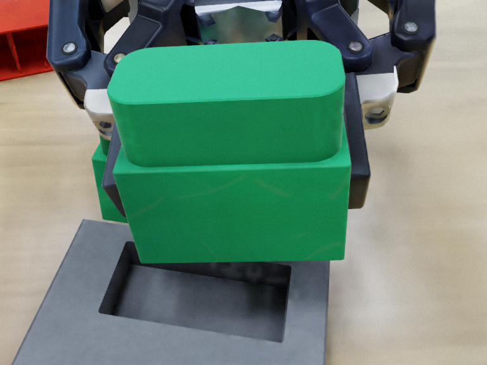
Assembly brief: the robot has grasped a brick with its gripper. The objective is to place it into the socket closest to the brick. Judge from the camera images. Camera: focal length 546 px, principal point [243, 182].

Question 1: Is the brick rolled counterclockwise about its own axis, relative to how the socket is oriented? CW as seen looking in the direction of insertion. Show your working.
Across its lower end, its midline runs from [148, 227] to [340, 223]
Matched to the socket, that would run from [150, 220] to [340, 230]
So it's rolled about 6° counterclockwise
=> yes
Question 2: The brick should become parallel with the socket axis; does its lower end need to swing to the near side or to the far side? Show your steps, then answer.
If it were straight, the brick would be seen about 42° from end-on
It's seen about 44° from end-on
Its top leans 44 - 42 = 2° to the far side, so its lower end points to the near side
=> far side
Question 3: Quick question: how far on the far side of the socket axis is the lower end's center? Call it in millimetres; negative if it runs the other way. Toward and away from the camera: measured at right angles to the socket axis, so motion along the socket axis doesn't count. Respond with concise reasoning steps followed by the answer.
Lower end at [242, 225], socket at [199, 288]
Gap along the axis ≈ 32.1 mm
Pushed straight in, it lands at [238, 283]
Its miss has a component of 6.4 px to the far side
Scale that way ≈ 2.27 px/mm
Offset = 6.4 / 2.27 = 2.8 mm
=> 2.8
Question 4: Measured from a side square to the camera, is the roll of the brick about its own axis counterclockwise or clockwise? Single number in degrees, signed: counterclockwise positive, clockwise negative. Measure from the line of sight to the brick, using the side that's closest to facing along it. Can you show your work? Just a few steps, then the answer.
Across its lower end, its midline runs from [148, 227] to [340, 223]
Square to the camera, that would run from [147, 236] to [338, 214]
So it's rolled about 7° clockwise
=> -7
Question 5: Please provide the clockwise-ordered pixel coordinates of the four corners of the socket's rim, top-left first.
[126, 240], [291, 266], [283, 343], [97, 312]
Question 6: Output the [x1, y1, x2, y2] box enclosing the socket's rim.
[97, 240, 291, 343]
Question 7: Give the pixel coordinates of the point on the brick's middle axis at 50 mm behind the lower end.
[228, 96]
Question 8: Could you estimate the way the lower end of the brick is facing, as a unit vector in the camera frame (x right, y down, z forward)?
[0.08, 0.74, 0.67]
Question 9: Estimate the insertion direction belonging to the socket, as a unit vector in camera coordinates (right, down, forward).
[-0.06, 0.72, 0.69]
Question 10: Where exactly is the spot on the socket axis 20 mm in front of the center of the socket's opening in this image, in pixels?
[199, 253]
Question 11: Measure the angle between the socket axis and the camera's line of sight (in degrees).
35°
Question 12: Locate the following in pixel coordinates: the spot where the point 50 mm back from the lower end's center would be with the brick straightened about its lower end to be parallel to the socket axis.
[253, 99]
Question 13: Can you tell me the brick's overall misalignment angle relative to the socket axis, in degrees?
8°
